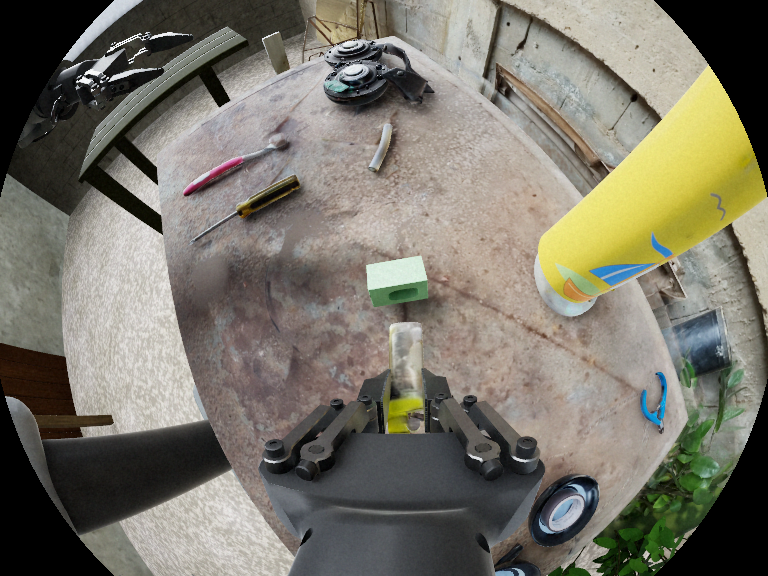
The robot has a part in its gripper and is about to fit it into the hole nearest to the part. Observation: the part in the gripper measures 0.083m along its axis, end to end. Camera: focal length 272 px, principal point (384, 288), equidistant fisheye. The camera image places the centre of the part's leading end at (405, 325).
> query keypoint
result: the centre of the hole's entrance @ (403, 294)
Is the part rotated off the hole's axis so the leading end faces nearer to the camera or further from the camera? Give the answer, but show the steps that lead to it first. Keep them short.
If it were straight, the part would be seen about 58° from end-on
It's seen about 54° from end-on
Its tail end leans 58 - 54 = 4° nearer to the camera, so its leading end points further from the camera
=> Further

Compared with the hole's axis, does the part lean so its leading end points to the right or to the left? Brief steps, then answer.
Leading end at (405, 325)
50 mm back along its center line: (407, 386)
If it were straight, that would be at (414, 387)
The difference has a component of 7.3 px to the left
At about 1.51 px/mm, that's 7.3 / 1.51 = 4.8 mm
Its tail end leans asin(4.8 / 50) = 6° that way, so its leading end points to the right
=> Right

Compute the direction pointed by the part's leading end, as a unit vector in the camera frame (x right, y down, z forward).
[0.02, -0.71, 0.70]

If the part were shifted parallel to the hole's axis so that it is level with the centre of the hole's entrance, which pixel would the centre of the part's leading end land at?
(400, 295)

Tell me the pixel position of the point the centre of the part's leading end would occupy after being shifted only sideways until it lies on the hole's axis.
(408, 325)
